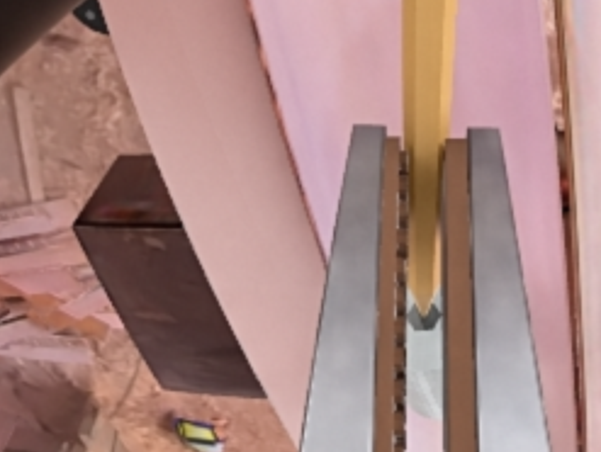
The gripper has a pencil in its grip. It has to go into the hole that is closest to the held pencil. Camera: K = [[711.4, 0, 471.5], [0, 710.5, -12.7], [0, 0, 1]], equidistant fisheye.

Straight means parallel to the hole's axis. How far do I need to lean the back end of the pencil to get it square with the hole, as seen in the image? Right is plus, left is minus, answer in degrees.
-9°
